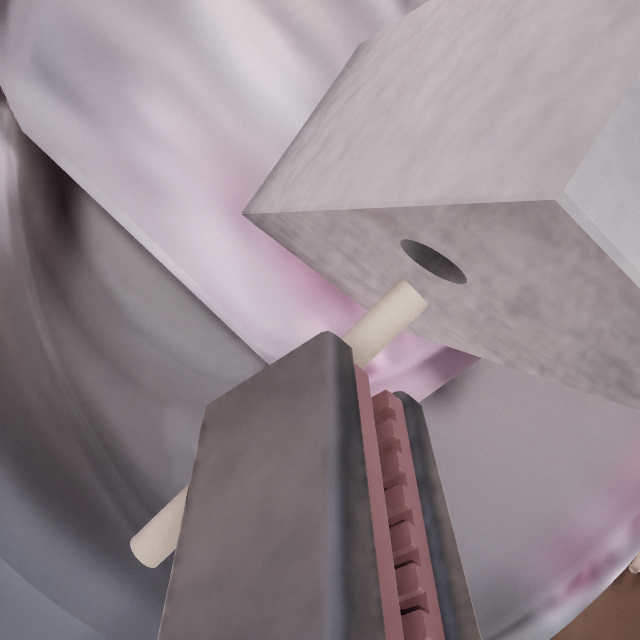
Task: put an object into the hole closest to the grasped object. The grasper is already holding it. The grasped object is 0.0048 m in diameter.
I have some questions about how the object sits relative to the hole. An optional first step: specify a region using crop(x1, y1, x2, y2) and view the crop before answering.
crop(310, 220, 520, 430)
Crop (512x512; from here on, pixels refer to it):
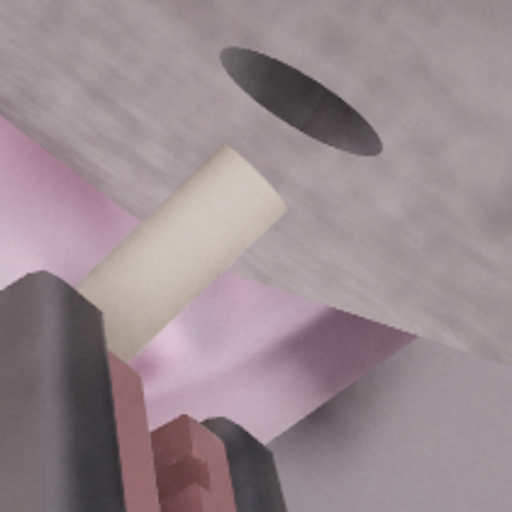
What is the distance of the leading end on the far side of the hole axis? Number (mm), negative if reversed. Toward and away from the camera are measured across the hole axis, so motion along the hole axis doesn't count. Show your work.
Leading end at (254, 177), hole at (299, 102)
Gap along the axis ≈ 5.3 mm
Pushed straight in, it lands at (308, 94)
Its miss has a component of 11.7 px closer to the camera
Scale that way ≈ 5.2 px/mm
Offset = 11.7 / 5.2 = 2.2 mm
Answer: -2.2
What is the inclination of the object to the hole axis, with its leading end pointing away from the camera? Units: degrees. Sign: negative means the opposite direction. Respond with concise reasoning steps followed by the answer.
If it were straight, the object would be seen about 78° from end-on
It's seen about 83° from end-on
Its rear end leans 83 - 78 = 5° farther from the camera, so its leading end points closer to the camera
Answer: -5
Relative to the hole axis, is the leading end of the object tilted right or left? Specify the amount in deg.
right, 13°
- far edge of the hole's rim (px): (286, 123)
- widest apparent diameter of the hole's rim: 189 px
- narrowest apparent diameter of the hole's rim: 51 px
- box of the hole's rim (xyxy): [219, 47, 382, 156]
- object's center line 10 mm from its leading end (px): (116, 310)
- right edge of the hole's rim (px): (380, 153)
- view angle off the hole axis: 74°
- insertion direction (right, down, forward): [0.55, -0.83, 0.09]
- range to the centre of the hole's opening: 8.1 cm
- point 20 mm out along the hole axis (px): (96, 413)
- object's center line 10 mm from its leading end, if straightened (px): (149, 337)
